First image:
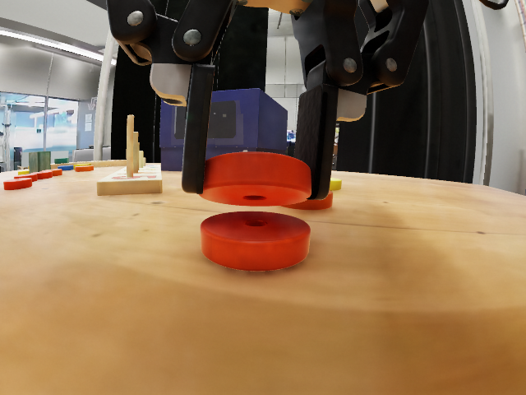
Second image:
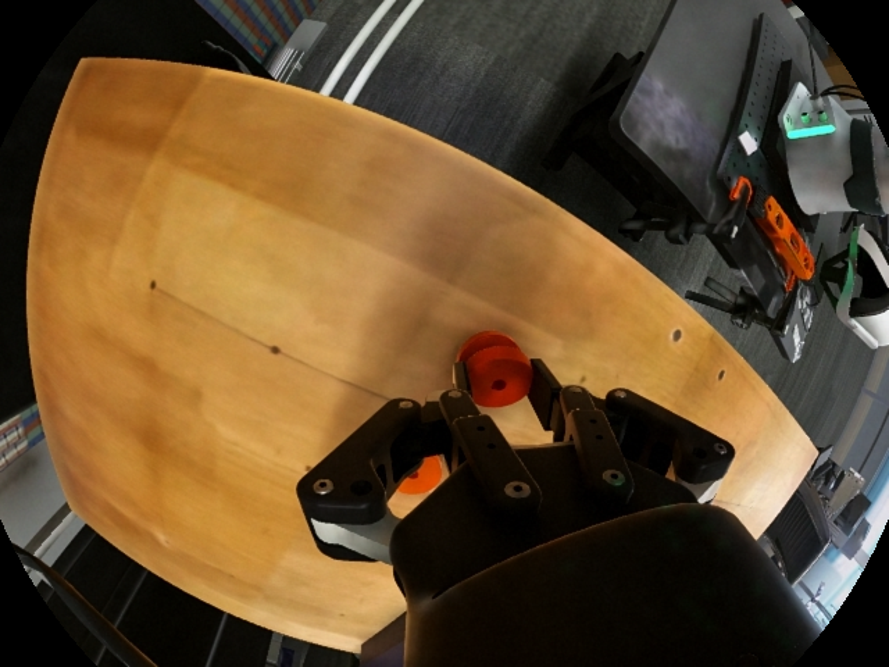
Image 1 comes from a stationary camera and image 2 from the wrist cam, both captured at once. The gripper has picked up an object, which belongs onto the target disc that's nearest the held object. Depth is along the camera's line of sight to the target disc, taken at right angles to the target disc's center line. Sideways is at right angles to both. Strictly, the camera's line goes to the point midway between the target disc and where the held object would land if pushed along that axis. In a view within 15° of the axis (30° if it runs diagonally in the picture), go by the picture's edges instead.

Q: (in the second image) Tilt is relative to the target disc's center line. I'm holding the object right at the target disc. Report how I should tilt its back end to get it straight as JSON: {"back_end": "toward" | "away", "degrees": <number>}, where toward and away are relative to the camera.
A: {"back_end": "toward", "degrees": 17}

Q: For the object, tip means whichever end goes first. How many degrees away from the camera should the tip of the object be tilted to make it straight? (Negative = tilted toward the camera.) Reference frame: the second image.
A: 17°
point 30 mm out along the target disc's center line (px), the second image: x=505, y=392
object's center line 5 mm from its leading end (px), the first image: x=254, y=183
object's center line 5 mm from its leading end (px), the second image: x=497, y=379
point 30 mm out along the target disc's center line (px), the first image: x=258, y=132
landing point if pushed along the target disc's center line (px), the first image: x=253, y=223
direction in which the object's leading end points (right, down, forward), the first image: [-0.01, 0.98, -0.19]

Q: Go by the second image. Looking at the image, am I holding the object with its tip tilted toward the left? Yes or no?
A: No

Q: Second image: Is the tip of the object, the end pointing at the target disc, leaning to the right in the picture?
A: Yes
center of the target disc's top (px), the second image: x=491, y=367
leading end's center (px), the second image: x=496, y=372

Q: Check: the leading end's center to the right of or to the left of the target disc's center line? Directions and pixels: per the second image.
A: right

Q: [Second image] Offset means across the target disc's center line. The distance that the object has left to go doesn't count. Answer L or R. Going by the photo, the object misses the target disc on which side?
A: R
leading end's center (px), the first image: x=254, y=197
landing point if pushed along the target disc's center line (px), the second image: x=493, y=366
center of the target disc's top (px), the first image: x=255, y=223

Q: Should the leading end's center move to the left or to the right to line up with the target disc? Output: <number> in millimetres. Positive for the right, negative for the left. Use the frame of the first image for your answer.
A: 0.6
